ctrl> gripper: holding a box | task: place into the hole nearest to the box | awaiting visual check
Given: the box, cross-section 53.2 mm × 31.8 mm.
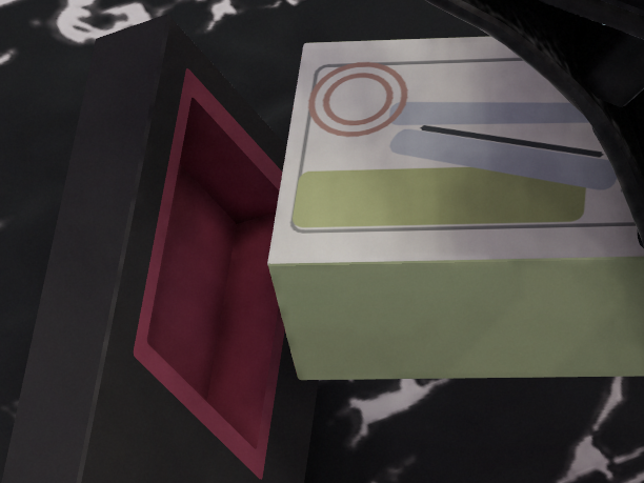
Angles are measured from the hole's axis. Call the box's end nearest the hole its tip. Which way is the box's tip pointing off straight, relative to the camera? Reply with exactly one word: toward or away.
toward
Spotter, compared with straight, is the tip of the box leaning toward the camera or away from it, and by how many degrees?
Toward the camera, 17°
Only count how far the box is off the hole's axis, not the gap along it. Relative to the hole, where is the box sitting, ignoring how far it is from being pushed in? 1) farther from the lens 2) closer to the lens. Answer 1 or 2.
2
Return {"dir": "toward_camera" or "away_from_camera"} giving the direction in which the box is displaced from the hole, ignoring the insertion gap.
{"dir": "toward_camera"}
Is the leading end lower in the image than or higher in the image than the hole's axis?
Higher
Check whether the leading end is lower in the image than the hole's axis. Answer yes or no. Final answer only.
No
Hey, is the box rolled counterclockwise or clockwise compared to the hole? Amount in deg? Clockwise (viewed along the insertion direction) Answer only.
Clockwise, 3°
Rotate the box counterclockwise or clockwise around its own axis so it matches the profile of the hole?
Counterclockwise
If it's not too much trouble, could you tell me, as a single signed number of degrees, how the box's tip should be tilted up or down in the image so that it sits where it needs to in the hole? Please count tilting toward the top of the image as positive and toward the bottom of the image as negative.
-15°
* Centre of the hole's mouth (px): [223, 271]
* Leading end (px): [300, 209]
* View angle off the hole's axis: 60°
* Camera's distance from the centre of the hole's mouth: 57.4 cm
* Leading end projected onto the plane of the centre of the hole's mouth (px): [192, 242]
